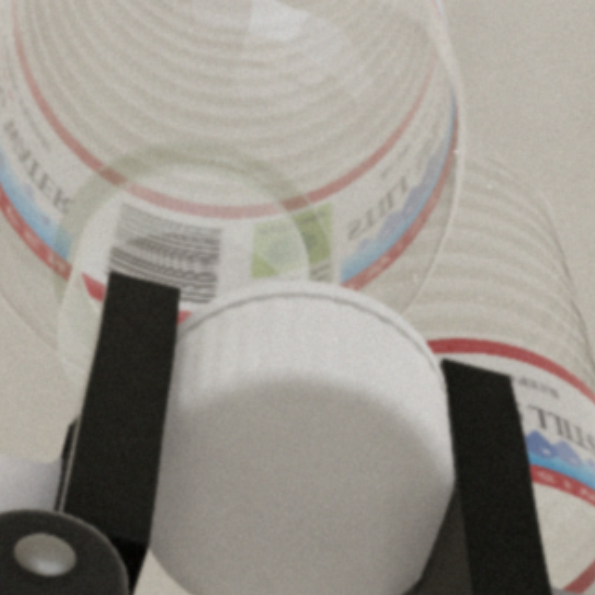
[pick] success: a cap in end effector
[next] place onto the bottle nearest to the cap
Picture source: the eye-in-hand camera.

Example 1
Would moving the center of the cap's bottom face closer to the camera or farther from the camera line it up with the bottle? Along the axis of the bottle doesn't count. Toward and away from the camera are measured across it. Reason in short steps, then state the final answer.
Leading end at [296, 412], bottle at [192, 276]
Gap along the axis ≈ 23.1 mm
Pushed straight on, it lands at [298, 292]
Its miss has a component of 7.3 px farther from the camera
Scale that way ≈ 8.3 px/mm
Offset = 7.3 / 8.3 = 0.9 mm
Answer: Closer

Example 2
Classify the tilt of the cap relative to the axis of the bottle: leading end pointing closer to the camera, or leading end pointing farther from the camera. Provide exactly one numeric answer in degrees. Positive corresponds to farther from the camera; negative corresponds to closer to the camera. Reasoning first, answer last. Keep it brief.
If it were straight, the cap would be seen about 33° from end-on
It's seen about 34° from end-on
Its rear end leans 34 - 33 = 1° farther from the camera, so its leading end points closer to the camera
Answer: -1

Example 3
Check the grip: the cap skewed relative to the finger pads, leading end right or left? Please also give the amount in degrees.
1° right

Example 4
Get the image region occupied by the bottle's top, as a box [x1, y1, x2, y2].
[51, 145, 333, 394]

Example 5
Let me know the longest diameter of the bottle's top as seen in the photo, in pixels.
282

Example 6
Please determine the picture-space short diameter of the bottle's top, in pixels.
247

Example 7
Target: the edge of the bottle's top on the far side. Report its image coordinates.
[184, 395]

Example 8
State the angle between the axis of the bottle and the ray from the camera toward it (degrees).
29

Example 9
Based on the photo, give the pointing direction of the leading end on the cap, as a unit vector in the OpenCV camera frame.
[0.00, -0.51, 0.86]

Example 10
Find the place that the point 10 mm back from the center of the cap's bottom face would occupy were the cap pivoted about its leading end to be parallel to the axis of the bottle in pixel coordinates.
[294, 475]
